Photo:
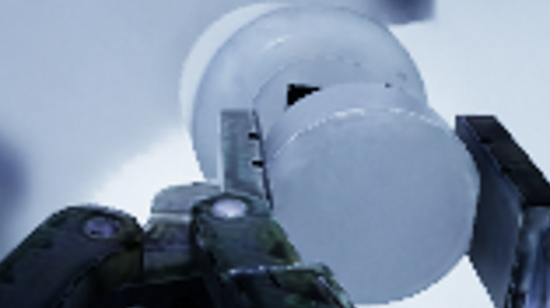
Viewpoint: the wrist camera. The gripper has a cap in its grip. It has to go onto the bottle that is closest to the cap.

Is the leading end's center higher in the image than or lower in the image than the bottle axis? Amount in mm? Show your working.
Leading end at (352, 171), bottle at (332, 138)
Gap along the axis ≈ 14.1 mm
Pushed straight on, it lands at (335, 158)
Its miss has a component of 19.2 px toward the bottom of the picture
Scale that way ≈ 4.74 px/mm
Offset = 19.2 / 4.74 = 4.1 mm
Answer: 4.1 mm lower
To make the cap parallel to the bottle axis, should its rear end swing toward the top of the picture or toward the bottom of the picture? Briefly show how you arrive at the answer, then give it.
Leading end at (352, 171)
10 mm back along its center line: (361, 195)
If it were straight, that would be at (365, 182)
The difference has a component of 14.1 px toward the bottom of the picture
At about 5.41 px/mm, that's 14.1 / 5.41 = 2.6 mm
Its rear end leans asin(2.6 / 10) = 15° that way, so its leading end points toward the top of the picture
Answer: Up
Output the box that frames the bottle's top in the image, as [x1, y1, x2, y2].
[254, 61, 410, 214]
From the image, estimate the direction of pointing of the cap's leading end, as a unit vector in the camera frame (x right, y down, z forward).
[0.06, -0.37, 0.93]
